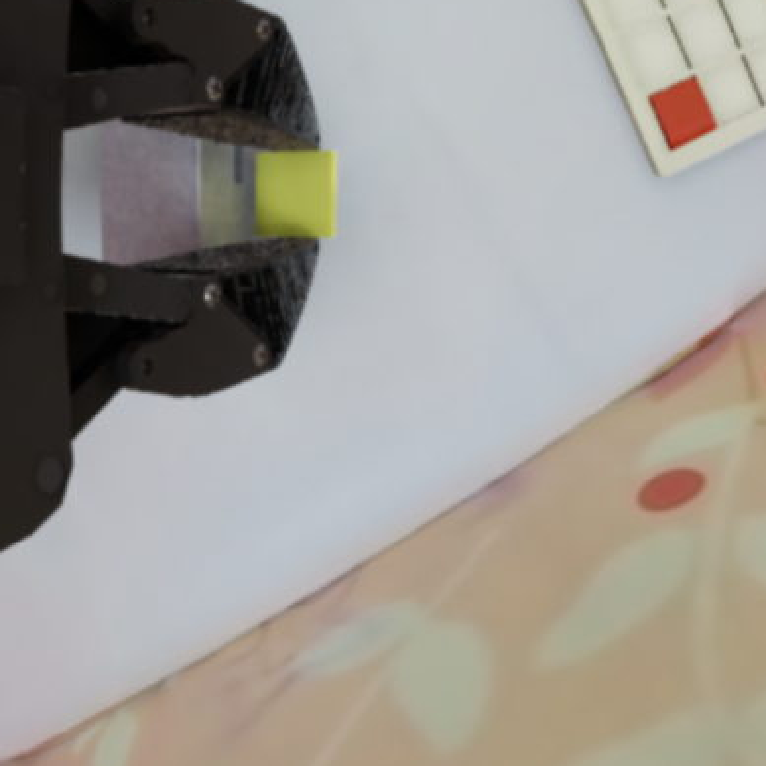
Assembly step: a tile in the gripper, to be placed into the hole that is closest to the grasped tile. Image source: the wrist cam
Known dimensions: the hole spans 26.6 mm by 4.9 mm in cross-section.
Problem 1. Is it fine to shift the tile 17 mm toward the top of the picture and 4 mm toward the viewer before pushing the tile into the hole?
Yes. It's already straight, so go ahead.
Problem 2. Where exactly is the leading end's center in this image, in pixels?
[258, 194]
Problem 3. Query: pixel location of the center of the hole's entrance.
[239, 139]
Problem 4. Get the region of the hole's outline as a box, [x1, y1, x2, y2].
[234, 93, 244, 184]
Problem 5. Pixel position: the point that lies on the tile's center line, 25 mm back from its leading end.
[332, 194]
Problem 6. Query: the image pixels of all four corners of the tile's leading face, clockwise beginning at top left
[256, 152], [262, 152], [261, 236], [255, 236]
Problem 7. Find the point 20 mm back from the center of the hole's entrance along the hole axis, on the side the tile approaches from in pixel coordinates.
[298, 135]
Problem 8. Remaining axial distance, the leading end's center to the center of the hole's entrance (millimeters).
4 mm
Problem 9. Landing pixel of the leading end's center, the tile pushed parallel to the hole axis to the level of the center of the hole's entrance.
[247, 194]
